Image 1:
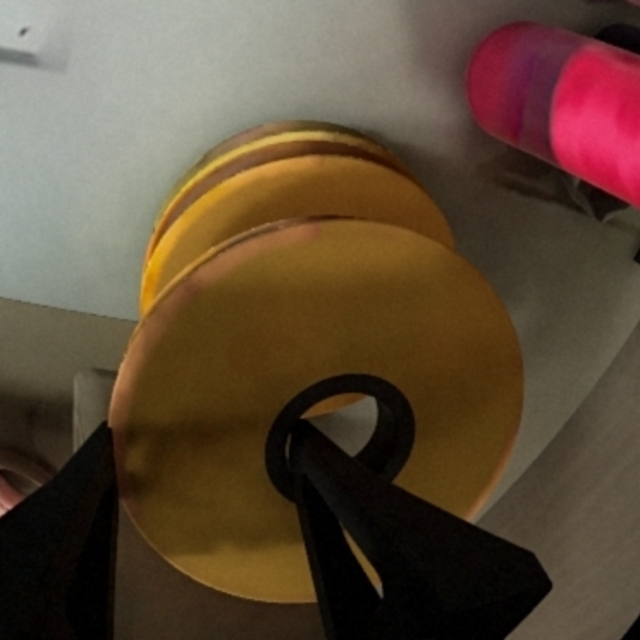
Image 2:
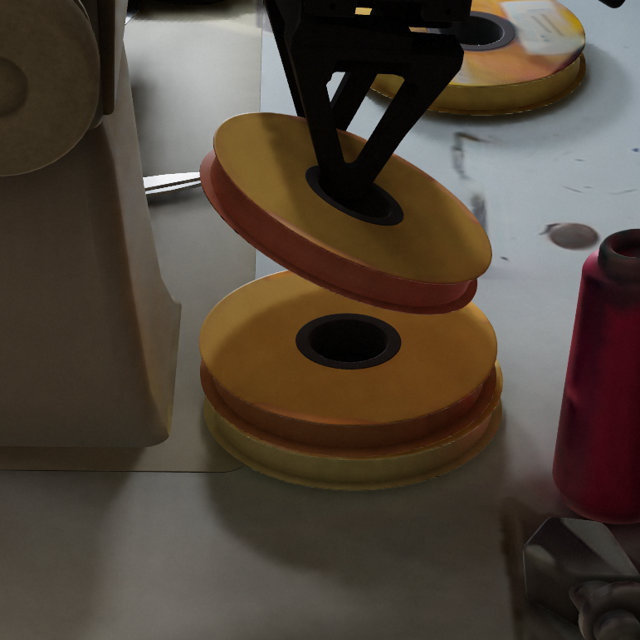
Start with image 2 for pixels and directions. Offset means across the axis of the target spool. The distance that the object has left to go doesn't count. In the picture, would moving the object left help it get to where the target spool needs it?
No

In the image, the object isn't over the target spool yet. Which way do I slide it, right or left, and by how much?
Right, 4.7 mm

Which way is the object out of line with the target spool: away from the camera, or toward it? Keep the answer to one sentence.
It is out of line away from the camera.

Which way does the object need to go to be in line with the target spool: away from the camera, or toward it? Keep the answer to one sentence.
It needs to go toward the camera.

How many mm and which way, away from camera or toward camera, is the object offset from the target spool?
4.9 mm away from the camera.

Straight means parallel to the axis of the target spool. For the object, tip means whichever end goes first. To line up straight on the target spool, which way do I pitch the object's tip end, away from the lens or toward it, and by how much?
Away from the lens, 5.1°

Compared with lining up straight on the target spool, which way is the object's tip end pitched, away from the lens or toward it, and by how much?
Toward the lens, 5.1°

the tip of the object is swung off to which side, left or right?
left
